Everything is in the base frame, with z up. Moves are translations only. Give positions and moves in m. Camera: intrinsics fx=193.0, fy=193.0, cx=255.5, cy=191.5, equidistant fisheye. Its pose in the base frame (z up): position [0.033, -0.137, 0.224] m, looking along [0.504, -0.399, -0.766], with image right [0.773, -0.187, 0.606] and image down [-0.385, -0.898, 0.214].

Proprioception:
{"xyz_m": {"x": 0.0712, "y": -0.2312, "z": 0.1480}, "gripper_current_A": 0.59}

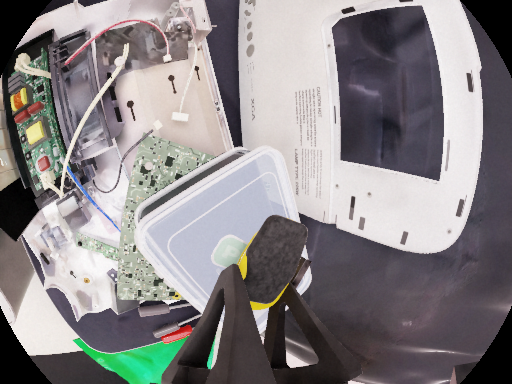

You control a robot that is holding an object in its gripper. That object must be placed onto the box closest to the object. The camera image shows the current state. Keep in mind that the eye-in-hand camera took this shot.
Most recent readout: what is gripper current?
0.59 A
